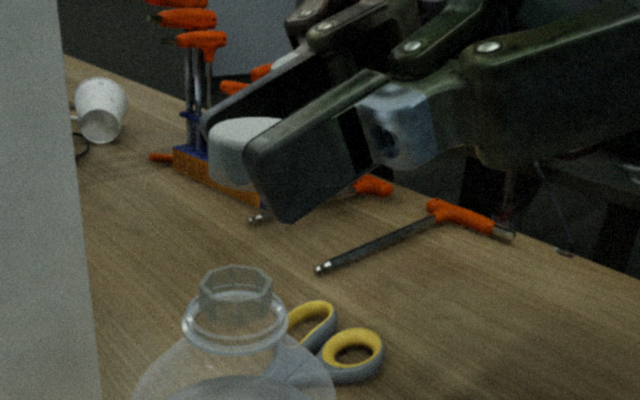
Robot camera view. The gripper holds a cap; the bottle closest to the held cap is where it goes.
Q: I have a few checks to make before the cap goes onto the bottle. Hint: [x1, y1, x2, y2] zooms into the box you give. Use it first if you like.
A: [130, 100, 370, 340]
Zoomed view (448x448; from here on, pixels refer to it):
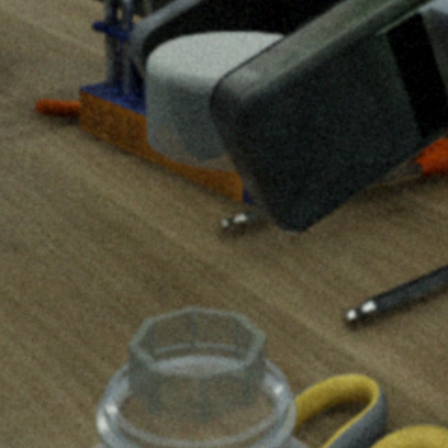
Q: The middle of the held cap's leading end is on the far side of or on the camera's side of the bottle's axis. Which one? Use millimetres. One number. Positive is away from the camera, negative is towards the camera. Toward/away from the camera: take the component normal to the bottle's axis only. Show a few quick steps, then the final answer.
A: Leading end at [242, 135], bottle at [198, 340]
Gap along the axis ≈ 32.6 mm
Pushed straight on, it lands at [237, 343]
Its miss has a component of 3.2 px towards the camera
Scale that way ≈ 3.58 px/mm
Offset = 3.2 / 3.58 = 0.9 mm
Answer: -0.9
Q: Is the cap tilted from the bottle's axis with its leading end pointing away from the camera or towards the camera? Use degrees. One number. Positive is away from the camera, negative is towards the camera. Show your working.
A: If it were straight, the cap would be seen about 70° from end-on
It's seen about 69° from end-on
Its upper end leans 70 - 69 = 1° towards the camera, so its leading end points away from the camera
Answer: 1
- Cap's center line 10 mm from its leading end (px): [243, 64]
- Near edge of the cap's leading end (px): [243, 171]
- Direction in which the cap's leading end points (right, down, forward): [-0.06, 0.92, 0.40]
